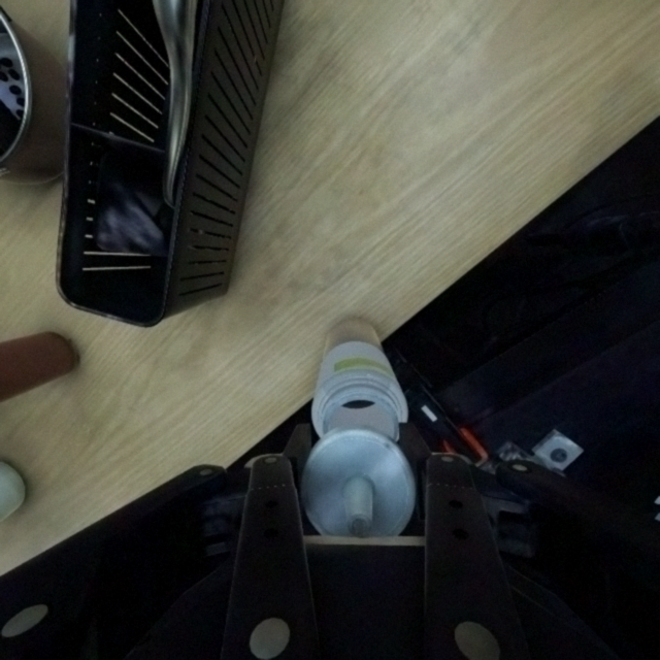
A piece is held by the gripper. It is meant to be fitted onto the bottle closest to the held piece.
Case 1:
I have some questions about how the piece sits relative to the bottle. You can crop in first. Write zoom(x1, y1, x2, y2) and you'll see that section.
zoom(210, 320, 500, 610)
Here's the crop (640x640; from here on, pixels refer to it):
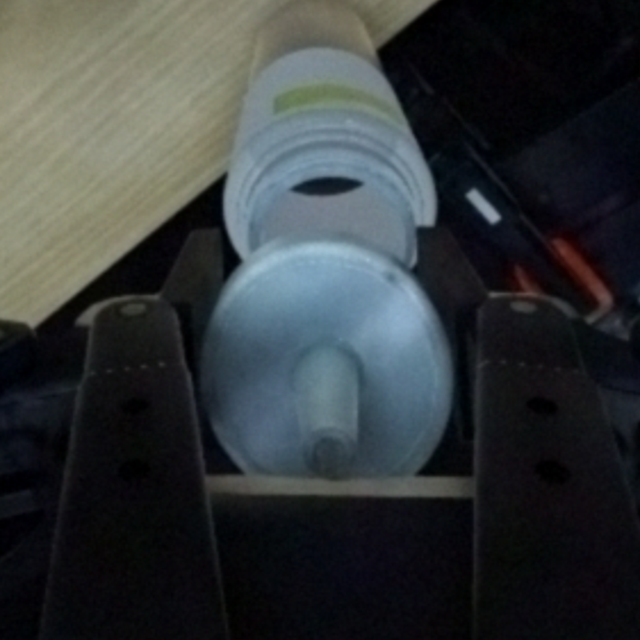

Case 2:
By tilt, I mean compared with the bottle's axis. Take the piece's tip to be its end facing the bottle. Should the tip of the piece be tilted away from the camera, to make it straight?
No

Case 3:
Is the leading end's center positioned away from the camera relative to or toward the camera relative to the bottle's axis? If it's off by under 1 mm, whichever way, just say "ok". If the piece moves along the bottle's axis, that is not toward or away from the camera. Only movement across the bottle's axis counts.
Away

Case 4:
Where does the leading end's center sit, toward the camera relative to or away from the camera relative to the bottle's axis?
Away

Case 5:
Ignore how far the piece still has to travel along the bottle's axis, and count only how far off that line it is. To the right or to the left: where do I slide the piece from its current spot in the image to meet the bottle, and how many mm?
To the right, 3.2 mm

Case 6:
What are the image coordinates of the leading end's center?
(323, 348)

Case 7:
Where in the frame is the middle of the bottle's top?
(332, 243)

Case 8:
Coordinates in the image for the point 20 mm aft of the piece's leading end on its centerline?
(326, 402)

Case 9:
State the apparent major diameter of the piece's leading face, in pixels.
246

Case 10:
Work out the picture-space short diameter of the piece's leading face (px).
232

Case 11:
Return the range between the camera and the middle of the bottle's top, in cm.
14.3 cm

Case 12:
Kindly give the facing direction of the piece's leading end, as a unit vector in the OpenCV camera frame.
[0.07, 0.12, 0.99]

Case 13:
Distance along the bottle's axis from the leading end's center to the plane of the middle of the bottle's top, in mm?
25.1 mm

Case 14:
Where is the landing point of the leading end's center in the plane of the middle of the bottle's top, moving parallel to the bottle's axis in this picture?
(318, 262)
